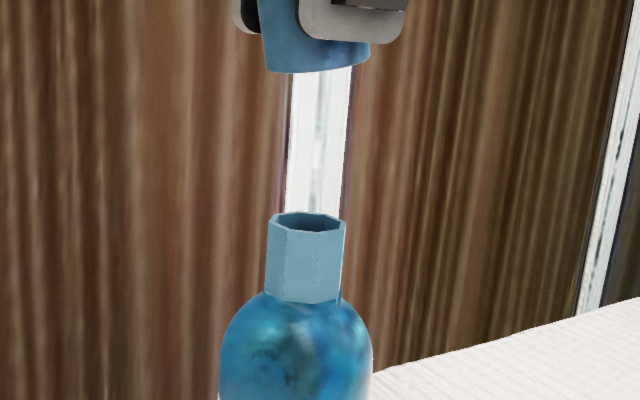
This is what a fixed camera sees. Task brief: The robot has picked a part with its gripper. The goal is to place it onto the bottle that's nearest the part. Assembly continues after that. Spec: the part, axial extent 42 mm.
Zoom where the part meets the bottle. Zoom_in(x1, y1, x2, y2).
zoom_in(170, 20, 460, 310)
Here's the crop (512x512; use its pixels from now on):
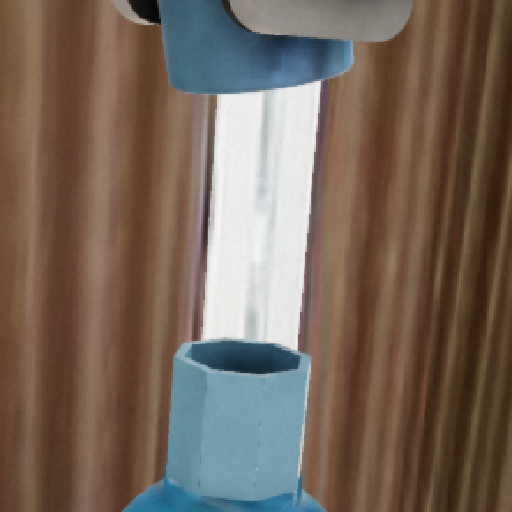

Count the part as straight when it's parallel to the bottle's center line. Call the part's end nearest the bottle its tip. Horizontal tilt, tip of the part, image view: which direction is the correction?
Left

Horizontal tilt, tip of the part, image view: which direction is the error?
Right
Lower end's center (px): [261, 77]
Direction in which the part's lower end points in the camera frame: [0.11, 0.93, 0.34]

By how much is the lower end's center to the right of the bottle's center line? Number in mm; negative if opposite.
-0.5
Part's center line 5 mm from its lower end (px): [257, 37]
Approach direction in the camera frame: [-0.08, 0.96, 0.25]
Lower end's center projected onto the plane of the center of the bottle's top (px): [239, 349]

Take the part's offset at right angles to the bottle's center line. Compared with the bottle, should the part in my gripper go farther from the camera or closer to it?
It should go closer to the camera.

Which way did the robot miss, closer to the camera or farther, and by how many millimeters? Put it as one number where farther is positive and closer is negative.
+2.6 mm

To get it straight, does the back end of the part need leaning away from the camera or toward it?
Away from the camera
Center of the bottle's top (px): [243, 355]
